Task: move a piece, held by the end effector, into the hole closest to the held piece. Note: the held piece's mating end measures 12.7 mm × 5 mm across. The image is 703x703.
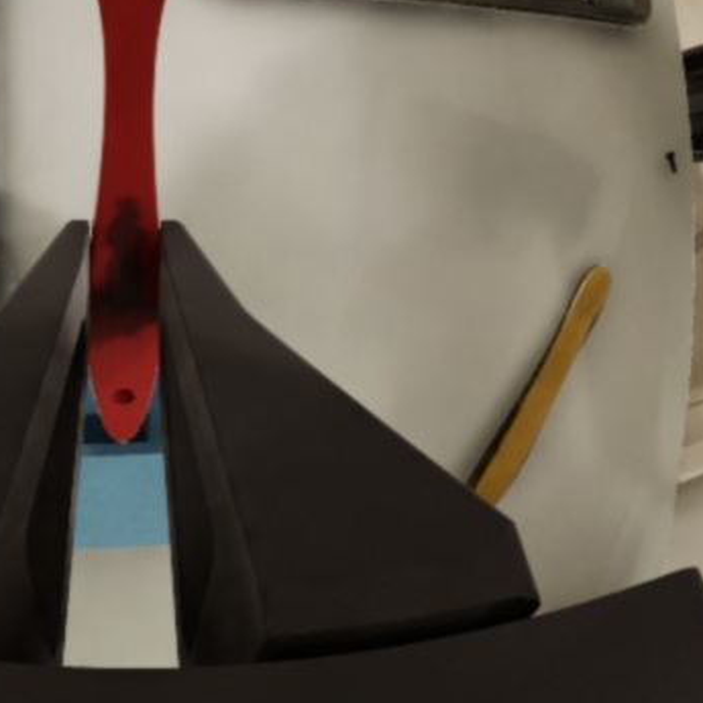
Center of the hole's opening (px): (113, 428)
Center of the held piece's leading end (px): (121, 433)
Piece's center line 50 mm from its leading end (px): (125, 232)
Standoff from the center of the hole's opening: 2.3 mm
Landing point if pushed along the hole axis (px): (121, 440)
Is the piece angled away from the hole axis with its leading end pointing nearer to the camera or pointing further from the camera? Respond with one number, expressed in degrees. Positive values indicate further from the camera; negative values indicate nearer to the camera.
+1
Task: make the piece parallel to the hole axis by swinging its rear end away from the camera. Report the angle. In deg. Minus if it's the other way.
+1
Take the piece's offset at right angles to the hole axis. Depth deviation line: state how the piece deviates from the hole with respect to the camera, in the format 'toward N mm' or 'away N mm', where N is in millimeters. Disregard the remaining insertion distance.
toward 3.1 mm
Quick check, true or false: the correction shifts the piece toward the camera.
False
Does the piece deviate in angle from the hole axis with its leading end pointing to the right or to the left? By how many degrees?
Right, 1°
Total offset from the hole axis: 3.5 mm
